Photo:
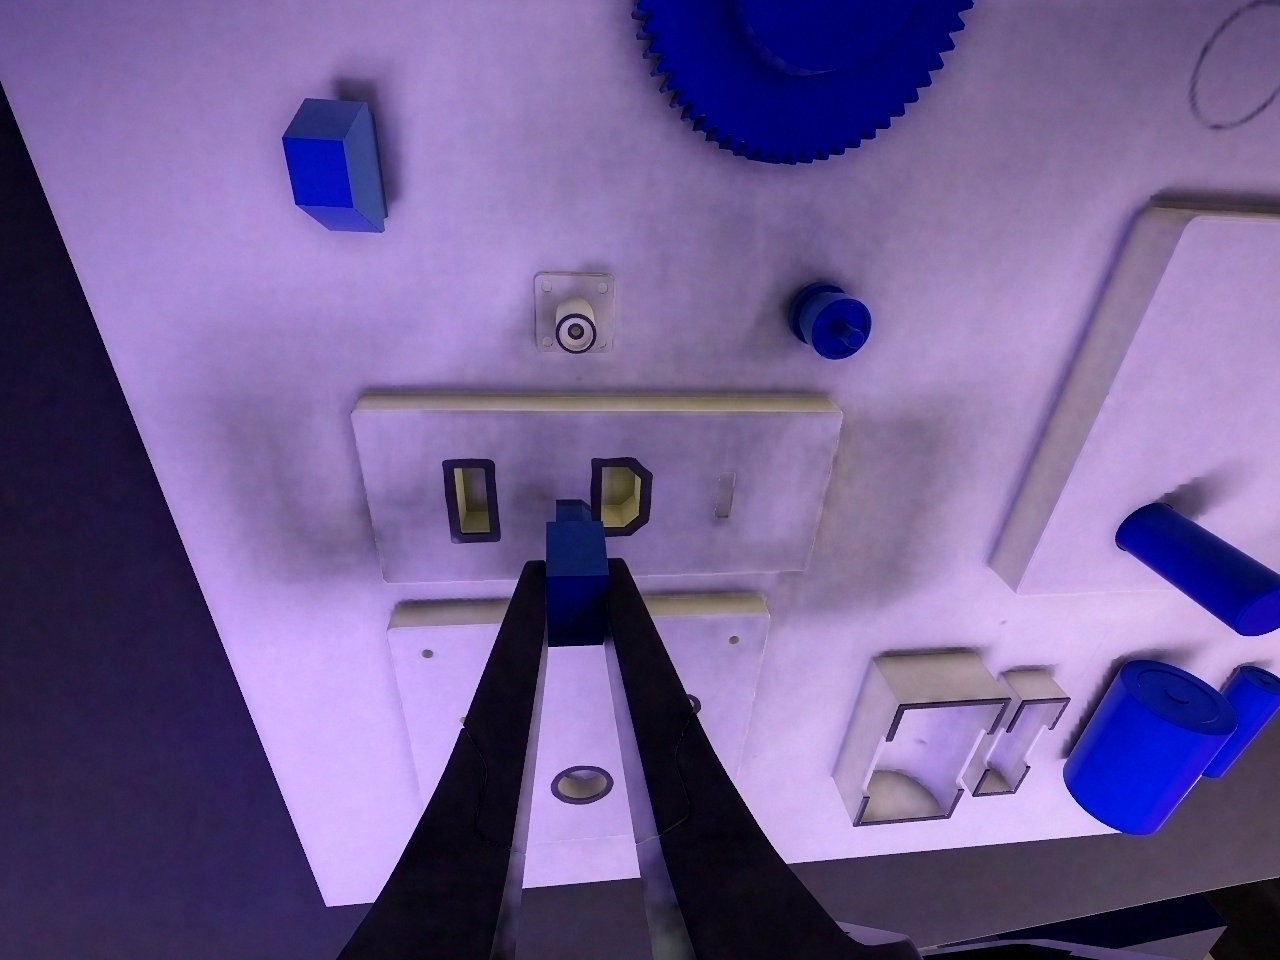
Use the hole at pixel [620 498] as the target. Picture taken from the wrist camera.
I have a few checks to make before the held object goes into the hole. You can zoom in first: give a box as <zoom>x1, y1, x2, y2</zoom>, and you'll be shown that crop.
<zoom>440, 420, 650, 630</zoom>
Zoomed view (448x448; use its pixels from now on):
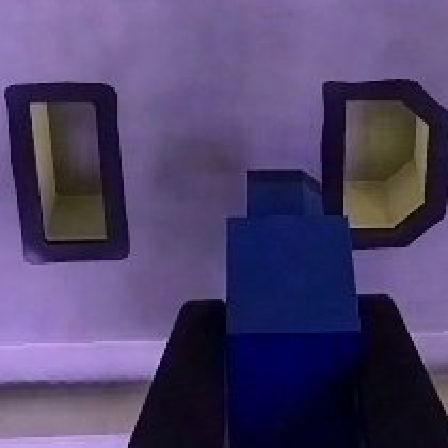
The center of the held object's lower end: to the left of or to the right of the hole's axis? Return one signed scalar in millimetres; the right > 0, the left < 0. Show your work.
Leading end at [282, 227], hole at [385, 168]
Gap along the axis ≈ 11.7 mm
Pushed straight in, it lands at [281, 172]
Its miss has a component of 104.7 px to the left
Scale that way ≈ 8.41 px/mm
Offset = 104.7 / 8.41 = 12.4 mm
Answer: -12.4
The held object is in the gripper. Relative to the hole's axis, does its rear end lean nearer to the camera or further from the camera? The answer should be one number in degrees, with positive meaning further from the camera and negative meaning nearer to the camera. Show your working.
If it were straight, the held object would be seen about 34° from end-on
It's seen about 40° from end-on
Its rear end leans 40 - 34 = 6° further from the camera, so its leading end points nearer to the camera
Answer: +6
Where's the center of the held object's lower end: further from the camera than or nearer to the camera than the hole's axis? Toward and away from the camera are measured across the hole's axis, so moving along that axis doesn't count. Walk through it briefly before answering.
Leading end at [282, 227], hole at [385, 168]
Gap along the axis ≈ 11.7 mm
Pushed straight in, it lands at [281, 172]
Its miss has a component of 6.2 px nearer to the camera
Scale that way ≈ 7.13 px/mm
Offset = 6.2 / 7.13 = 0.9 mm
Answer: nearer
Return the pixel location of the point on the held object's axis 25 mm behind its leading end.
[290, 398]
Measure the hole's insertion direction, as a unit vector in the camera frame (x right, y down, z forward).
[-0.11, -0.50, 0.86]
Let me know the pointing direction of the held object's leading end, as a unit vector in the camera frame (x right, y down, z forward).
[-0.12, -0.59, 0.80]
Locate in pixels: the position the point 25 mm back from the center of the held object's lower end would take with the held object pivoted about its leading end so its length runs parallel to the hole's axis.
[287, 377]
